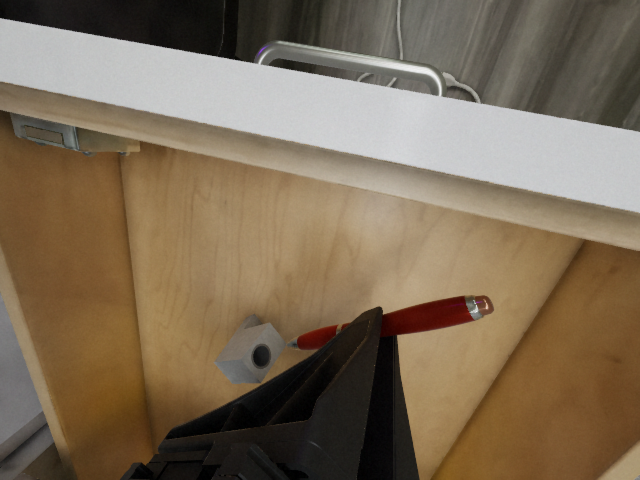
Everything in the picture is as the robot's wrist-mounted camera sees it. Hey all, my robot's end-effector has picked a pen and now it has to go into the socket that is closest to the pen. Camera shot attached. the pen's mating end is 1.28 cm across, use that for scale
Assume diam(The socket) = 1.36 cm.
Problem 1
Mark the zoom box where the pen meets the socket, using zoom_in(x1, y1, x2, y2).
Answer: zoom_in(230, 290, 340, 400)
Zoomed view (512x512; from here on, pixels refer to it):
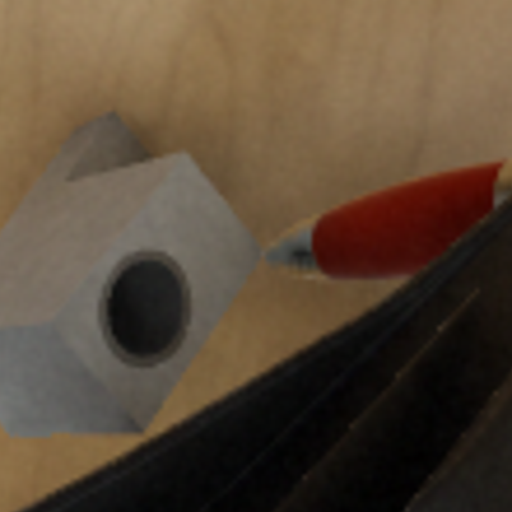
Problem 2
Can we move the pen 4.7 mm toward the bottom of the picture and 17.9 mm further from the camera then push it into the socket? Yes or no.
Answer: No. That move goes the wrong way. Shift the pen 4.7 mm toward the bottom of the picture and 17.9 mm nearer to the camera. Then slide it straight in.
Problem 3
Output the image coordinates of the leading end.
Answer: (273, 256)
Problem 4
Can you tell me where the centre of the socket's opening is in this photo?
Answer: (146, 307)
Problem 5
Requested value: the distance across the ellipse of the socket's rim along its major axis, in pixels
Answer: 97 px
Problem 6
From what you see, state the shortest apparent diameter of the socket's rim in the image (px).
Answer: 75 px
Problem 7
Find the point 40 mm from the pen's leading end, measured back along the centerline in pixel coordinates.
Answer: (453, 220)
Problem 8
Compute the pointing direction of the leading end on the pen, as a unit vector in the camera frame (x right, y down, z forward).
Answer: [-0.71, 0.38, 0.59]
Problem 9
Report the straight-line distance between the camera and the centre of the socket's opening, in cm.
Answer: 19.7 cm
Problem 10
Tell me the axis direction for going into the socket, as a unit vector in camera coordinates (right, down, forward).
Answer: [-0.71, 0.36, 0.61]
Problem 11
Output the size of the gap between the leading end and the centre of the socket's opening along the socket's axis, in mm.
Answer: 9.2 mm
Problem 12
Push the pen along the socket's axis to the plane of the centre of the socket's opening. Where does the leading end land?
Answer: (238, 262)
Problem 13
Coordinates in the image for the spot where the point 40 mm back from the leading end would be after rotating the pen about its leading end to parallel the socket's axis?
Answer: (453, 229)
